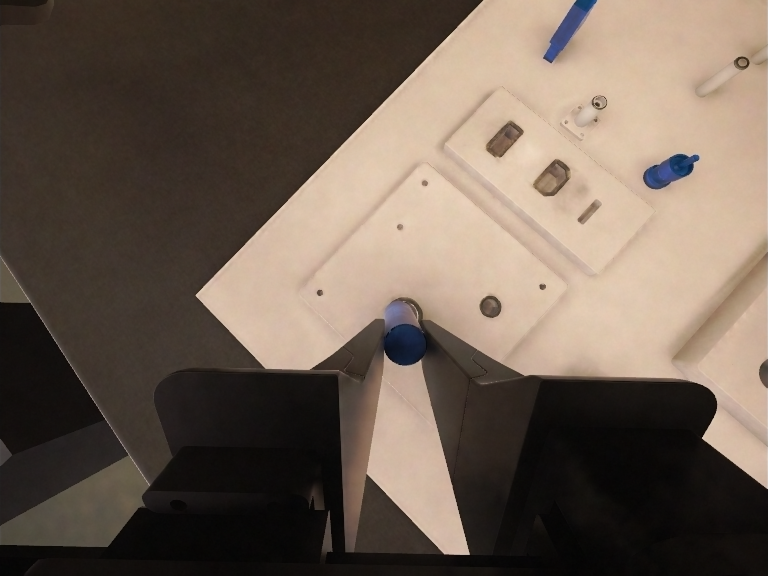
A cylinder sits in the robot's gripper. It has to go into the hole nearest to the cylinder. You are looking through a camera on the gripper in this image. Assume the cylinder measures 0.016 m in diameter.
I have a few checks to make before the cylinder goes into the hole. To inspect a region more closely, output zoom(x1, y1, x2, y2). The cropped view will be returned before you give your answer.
zoom(360, 280, 460, 380)
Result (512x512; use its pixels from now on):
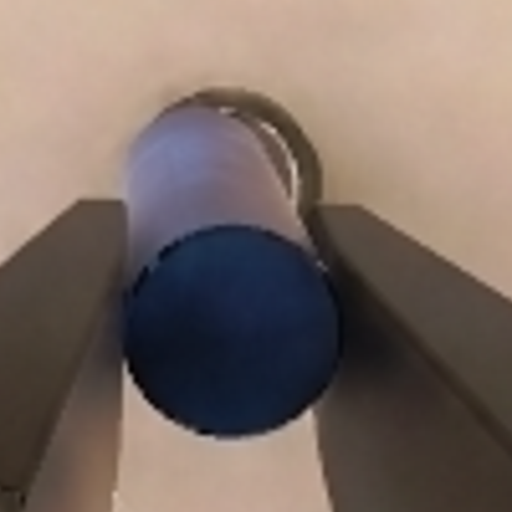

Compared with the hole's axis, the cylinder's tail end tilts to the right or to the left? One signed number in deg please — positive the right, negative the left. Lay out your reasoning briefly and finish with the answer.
Leading end at (195, 179)
30 mm back along its center line: (215, 259)
If it were straight, that would be at (199, 186)
The difference has a component of 15.2 px to the right
At about 11.75 px/mm, that's 15.2 / 11.75 = 1.3 mm
Its tail end leans asin(1.3 / 30) = 2° that way, so its leading end points to the left
=> 2

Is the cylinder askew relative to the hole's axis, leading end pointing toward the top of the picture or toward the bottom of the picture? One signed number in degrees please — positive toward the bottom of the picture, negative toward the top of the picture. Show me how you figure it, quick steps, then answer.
Leading end at (195, 179)
30 mm back along its center line: (215, 259)
If it were straight, that would be at (199, 186)
The difference has a component of 73.0 px toward the bottom of the picture
At about 11.82 px/mm, that's 73.0 / 11.82 = 6.2 mm
Its tail end leans asin(6.2 / 30) = 12° that way, so its leading end points toward the top of the picture
=> -12

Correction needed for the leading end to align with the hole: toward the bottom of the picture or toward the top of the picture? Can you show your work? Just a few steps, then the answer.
Leading end at (195, 179), hole at (222, 186)
Gap along the axis ≈ 5.9 mm
Pushed straight in, it lands at (195, 178)
Its miss has a component of 8.2 px toward the top of the picture
Scale that way ≈ 8.98 px/mm
Offset = 8.2 / 8.98 = 0.9 mm
=> Down

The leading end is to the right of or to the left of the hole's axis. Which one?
Left

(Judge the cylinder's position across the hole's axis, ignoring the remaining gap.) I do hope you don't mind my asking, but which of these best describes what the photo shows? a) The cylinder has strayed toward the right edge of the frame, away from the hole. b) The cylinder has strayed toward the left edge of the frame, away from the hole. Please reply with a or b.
b

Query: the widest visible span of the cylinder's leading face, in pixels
148 px

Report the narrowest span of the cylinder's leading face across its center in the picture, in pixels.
144 px

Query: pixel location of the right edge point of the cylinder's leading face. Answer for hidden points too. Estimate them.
(270, 178)

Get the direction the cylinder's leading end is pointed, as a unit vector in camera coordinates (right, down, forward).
[0.00, -0.13, 0.99]

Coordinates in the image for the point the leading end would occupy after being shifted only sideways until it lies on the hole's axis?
(223, 187)
